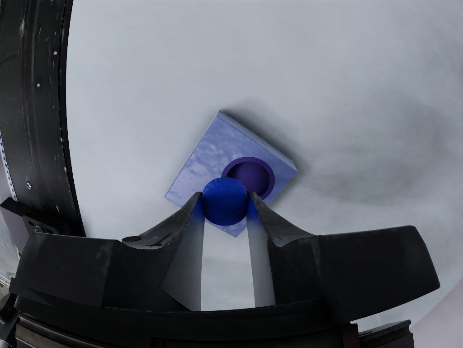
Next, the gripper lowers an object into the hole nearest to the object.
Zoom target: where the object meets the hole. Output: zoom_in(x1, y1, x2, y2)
zoom_in(130, 90, 290, 250)
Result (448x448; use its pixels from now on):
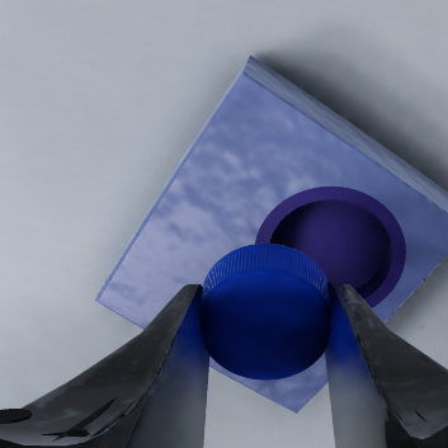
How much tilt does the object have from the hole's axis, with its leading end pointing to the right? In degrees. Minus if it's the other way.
-3
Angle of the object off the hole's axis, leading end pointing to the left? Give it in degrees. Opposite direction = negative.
3
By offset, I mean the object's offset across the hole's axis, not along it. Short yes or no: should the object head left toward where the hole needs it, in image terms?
No
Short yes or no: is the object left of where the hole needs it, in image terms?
Yes
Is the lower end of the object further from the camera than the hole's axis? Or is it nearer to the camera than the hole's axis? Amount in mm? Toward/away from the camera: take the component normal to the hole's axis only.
0.4 mm nearer
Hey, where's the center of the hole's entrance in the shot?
(330, 256)
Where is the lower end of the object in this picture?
(266, 300)
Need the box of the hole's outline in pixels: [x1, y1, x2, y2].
[268, 199, 391, 308]
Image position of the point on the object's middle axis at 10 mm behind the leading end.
(265, 324)
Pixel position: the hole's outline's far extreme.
(326, 308)
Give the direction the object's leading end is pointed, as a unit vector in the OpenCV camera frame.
[-0.01, -0.45, 0.89]
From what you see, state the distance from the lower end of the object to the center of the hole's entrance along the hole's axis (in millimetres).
23.2
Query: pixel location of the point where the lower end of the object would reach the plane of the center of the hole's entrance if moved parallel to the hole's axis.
(271, 253)
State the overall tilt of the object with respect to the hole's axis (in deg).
3
